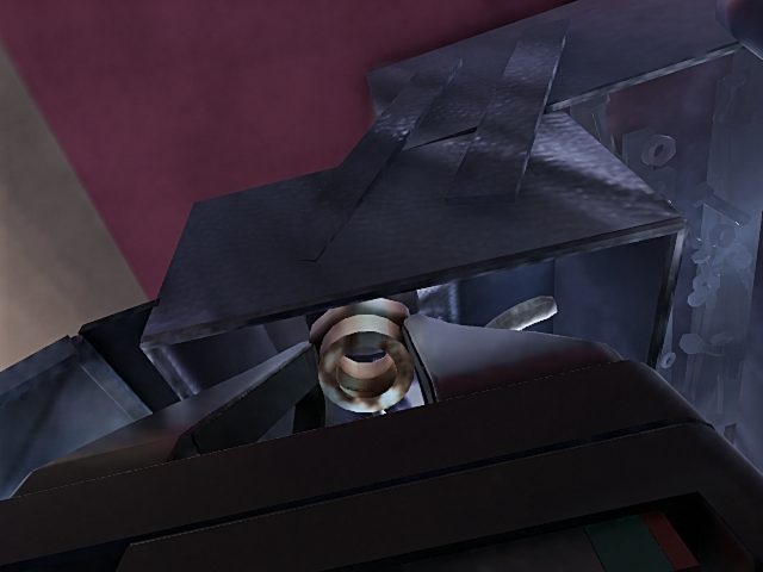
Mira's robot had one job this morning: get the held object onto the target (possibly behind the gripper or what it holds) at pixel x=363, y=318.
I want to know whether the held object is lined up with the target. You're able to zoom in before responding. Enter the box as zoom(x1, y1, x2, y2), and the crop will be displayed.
zoom(250, 200, 460, 410)
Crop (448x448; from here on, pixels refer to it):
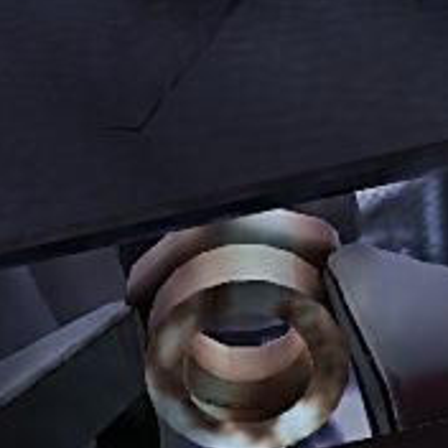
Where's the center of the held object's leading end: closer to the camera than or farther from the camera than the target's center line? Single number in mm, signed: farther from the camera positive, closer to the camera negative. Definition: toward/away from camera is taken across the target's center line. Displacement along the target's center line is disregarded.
0
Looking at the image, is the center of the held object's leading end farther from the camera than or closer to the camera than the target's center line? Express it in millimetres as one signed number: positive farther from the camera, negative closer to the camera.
0
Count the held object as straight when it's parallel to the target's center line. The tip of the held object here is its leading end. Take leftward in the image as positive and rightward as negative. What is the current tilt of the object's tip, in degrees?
-2°
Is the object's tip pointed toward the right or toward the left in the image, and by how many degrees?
Toward the right, 2°
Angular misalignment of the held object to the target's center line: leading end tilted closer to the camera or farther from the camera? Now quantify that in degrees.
Farther, 15 degrees
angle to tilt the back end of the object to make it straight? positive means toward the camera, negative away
-15°
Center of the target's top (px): (240, 253)
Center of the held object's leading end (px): (244, 294)
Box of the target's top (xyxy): [121, 157, 358, 337]
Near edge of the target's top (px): (229, 156)
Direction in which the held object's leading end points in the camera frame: [-0.05, -0.40, 0.91]
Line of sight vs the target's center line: 42 degrees
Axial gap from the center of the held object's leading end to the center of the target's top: 7 mm
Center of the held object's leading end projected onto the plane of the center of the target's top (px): (240, 255)
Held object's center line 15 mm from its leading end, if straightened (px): (255, 390)
